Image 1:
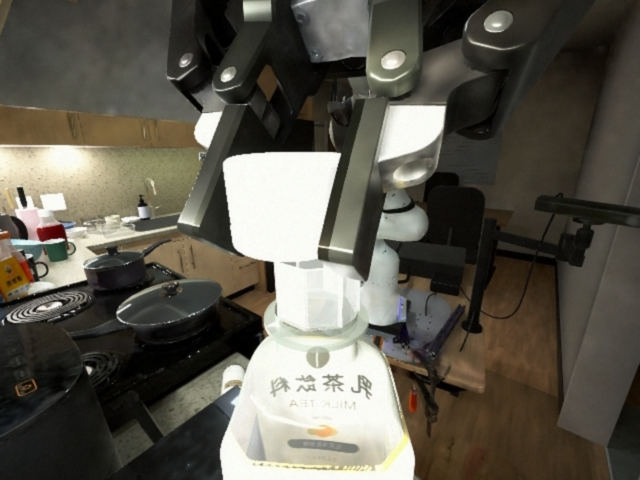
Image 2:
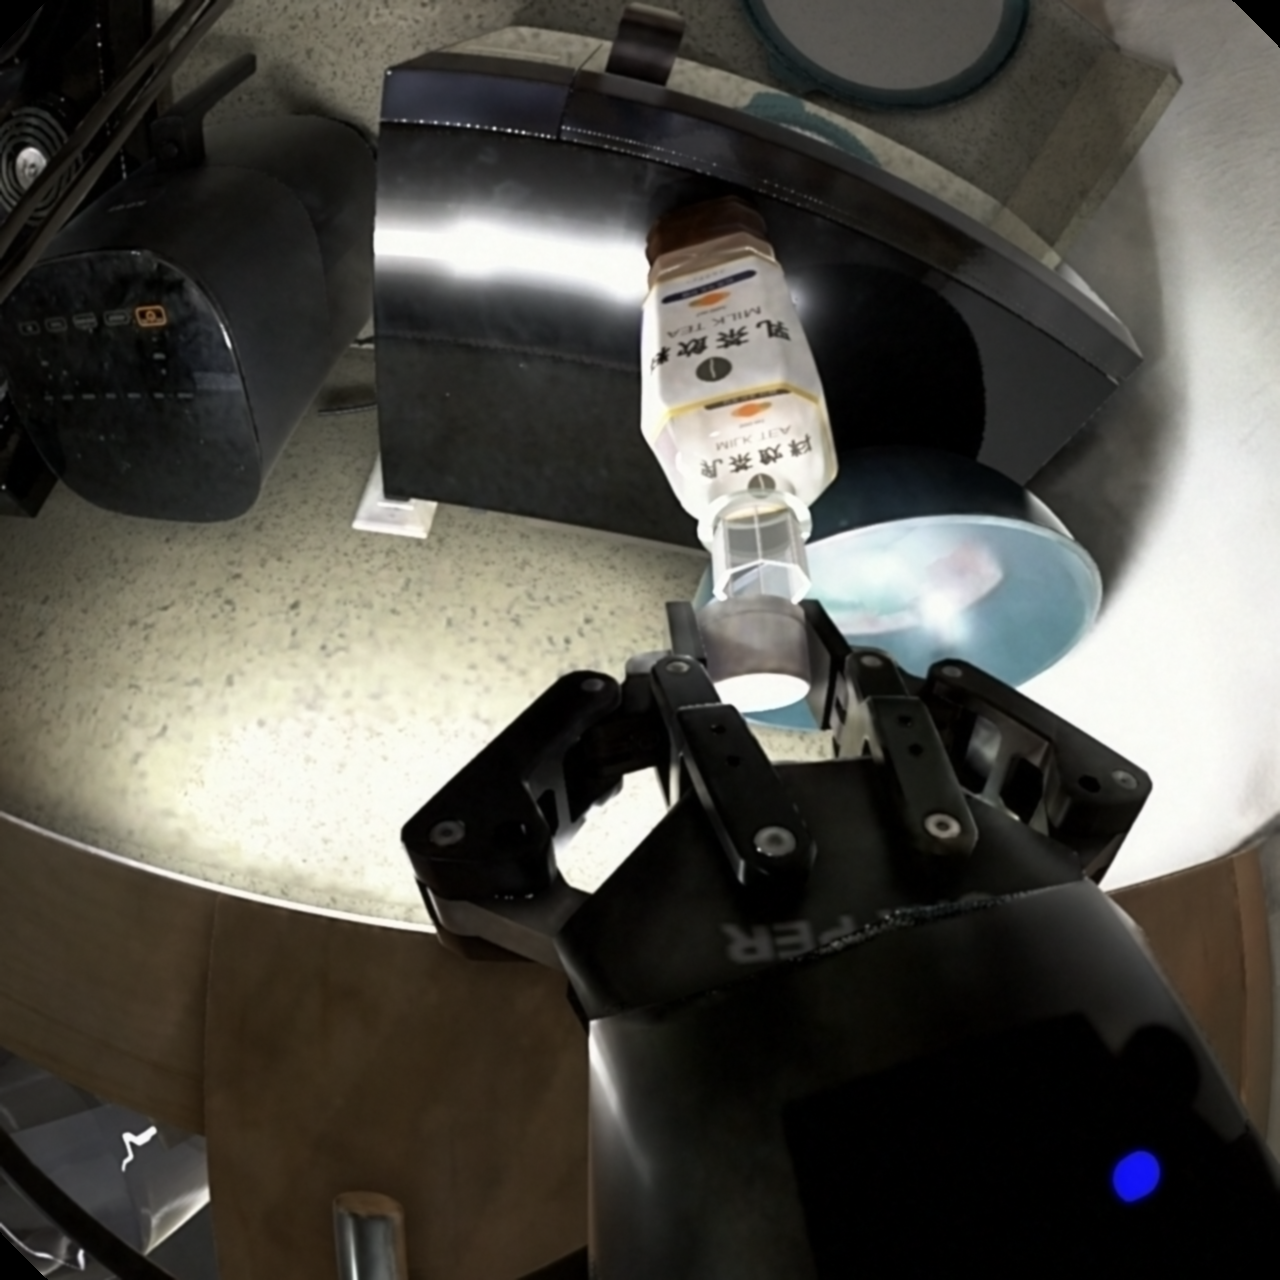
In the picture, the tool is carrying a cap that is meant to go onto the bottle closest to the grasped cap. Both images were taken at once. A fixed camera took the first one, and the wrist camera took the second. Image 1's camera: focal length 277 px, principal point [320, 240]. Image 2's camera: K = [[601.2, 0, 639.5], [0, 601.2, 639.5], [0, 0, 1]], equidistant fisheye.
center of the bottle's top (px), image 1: [315, 253]
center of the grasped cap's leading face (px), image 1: [292, 238]
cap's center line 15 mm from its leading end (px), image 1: [289, 184]
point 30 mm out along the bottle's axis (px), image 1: [313, 146]
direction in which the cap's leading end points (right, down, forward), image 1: [0.03, 0.91, 0.41]
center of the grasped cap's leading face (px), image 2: [747, 619]
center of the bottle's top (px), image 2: [762, 588]
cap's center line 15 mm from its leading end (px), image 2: [751, 670]
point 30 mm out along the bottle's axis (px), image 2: [772, 688]
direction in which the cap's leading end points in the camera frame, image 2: [-0.02, -0.92, 0.38]
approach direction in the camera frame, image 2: [0.02, -0.87, 0.48]
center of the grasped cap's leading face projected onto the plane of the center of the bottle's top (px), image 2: [745, 600]
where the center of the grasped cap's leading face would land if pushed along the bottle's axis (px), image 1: [293, 258]
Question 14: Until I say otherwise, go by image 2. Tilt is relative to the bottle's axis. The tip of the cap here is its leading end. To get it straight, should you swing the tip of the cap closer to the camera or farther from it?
farther
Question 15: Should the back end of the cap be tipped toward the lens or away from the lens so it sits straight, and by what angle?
Toward the lens, 7°
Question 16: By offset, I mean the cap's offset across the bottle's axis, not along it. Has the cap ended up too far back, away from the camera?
Yes
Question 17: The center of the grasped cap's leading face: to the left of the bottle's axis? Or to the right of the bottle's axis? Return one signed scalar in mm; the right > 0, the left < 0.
-5.1
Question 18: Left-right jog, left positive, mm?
-5.1 mm
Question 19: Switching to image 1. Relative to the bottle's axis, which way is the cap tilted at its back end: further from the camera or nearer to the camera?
nearer
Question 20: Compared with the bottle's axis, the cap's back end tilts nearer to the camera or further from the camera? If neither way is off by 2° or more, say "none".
nearer
